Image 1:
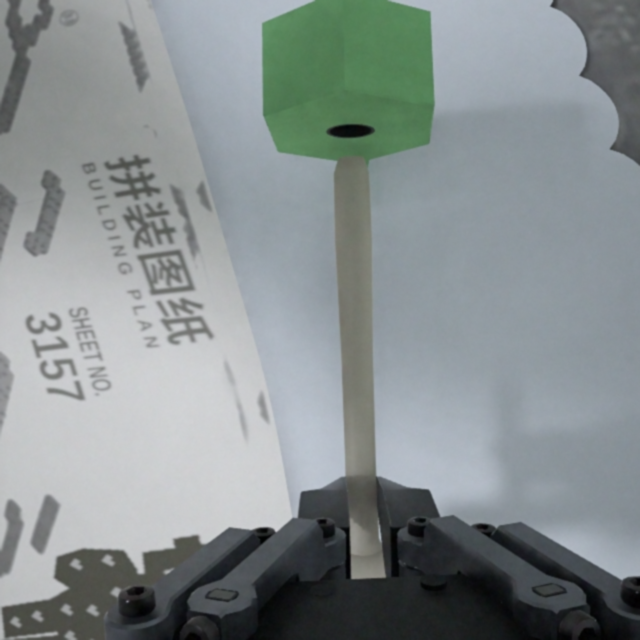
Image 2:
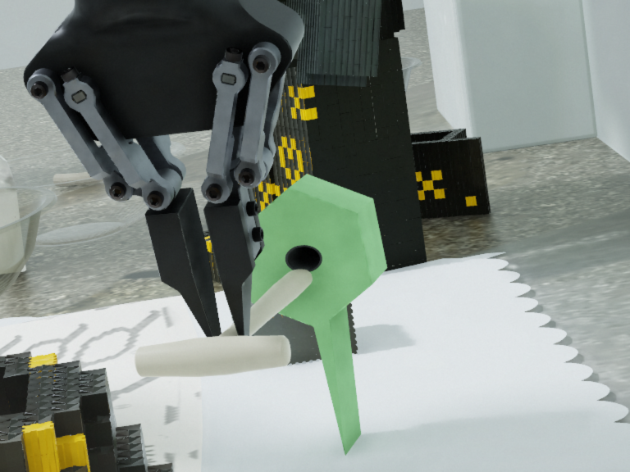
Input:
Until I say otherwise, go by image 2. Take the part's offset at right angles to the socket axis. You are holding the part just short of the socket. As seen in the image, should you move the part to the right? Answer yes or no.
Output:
No
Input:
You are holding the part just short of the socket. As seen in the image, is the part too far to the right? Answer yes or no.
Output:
Yes
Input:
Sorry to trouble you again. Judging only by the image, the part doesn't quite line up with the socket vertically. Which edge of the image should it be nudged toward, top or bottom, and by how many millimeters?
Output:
Top, 5.6 mm
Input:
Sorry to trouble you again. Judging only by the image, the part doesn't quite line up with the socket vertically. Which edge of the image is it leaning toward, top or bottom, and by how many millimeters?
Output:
Bottom, 5.6 mm
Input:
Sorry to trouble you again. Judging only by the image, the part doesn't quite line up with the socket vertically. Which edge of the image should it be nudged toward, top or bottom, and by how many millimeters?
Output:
Top, 5.6 mm
